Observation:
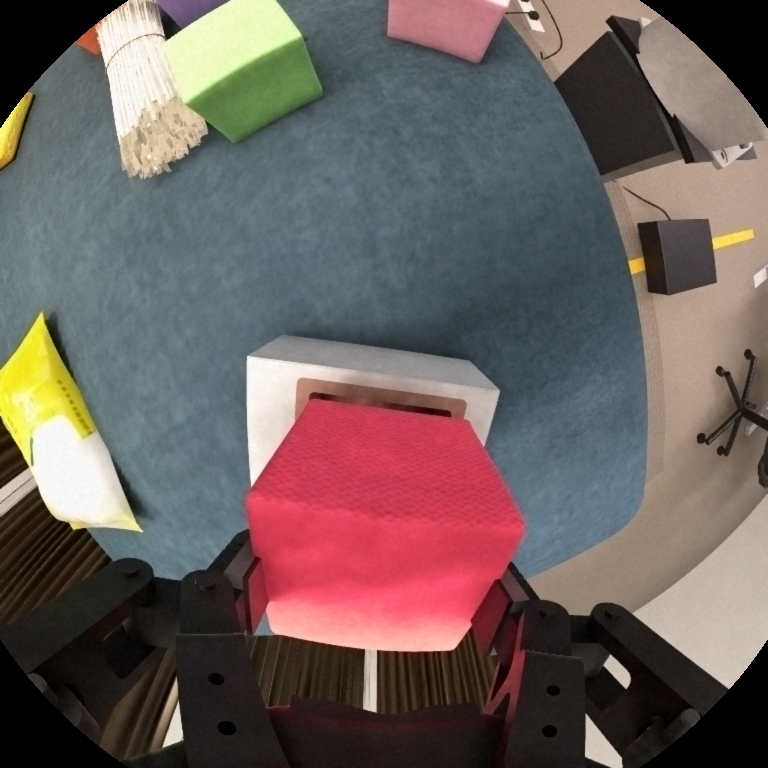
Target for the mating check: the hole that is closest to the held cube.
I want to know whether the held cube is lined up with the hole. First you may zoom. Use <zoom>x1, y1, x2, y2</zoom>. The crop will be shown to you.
<zoom>130, 290, 540, 700</zoom>
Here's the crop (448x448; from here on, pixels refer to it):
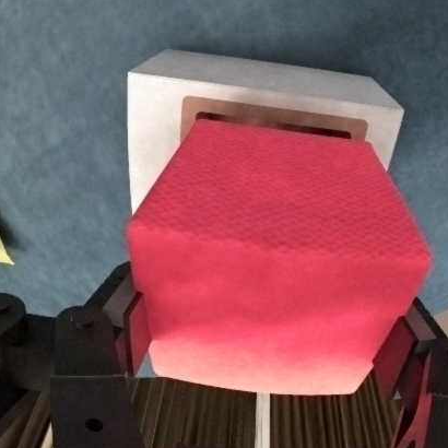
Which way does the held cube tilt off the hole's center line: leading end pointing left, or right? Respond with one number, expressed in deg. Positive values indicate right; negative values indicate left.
1
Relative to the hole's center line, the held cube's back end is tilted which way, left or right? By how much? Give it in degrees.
left, 1 degree
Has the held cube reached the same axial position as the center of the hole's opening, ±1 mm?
no
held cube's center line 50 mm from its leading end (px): (270, 291)
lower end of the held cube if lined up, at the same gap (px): (263, 214)
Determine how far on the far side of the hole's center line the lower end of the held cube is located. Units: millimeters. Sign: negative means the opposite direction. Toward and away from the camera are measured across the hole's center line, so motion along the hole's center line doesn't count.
-5.9
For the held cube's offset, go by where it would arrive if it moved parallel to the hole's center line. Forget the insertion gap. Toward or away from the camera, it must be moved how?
Away from the camera
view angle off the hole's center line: 33 degrees
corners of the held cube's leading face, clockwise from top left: (197, 116), (371, 140), (334, 267), (191, 250)
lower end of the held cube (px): (273, 203)
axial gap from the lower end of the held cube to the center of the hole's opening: 20.0 mm
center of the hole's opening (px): (264, 189)
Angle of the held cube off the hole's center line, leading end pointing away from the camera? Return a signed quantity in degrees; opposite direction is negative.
1
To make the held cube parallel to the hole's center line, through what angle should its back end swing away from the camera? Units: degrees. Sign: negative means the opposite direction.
1
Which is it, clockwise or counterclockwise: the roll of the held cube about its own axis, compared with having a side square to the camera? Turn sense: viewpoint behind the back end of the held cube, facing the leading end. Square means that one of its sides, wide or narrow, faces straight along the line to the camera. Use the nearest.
clockwise
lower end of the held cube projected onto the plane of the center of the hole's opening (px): (273, 179)
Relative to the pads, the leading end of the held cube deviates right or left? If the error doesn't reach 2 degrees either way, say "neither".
neither
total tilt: 1 degree
